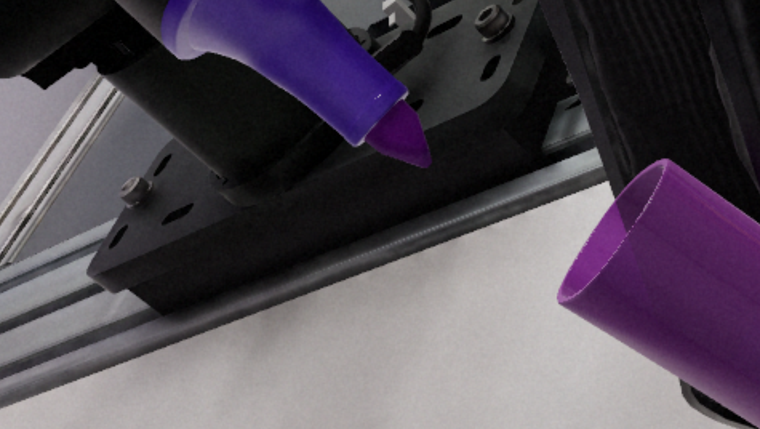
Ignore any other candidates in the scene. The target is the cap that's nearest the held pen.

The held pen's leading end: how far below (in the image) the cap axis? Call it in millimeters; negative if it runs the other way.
4.0

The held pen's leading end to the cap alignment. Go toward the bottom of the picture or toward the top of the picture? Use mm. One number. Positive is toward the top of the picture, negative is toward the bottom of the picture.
4.0

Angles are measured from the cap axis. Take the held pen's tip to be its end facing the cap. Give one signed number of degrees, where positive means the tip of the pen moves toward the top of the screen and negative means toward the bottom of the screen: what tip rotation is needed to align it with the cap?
8

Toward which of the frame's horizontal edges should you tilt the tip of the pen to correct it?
Toward the top edge

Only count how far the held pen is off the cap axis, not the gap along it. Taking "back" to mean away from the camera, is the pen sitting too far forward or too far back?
too far back

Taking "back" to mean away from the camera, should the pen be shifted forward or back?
forward

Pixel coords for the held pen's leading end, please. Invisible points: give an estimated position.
[431, 162]

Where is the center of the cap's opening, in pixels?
[609, 231]

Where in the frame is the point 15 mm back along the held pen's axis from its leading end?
[320, 64]

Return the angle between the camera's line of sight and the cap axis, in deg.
84

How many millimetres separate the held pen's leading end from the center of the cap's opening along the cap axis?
17.9 mm

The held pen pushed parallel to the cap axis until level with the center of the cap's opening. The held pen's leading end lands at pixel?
[575, 257]
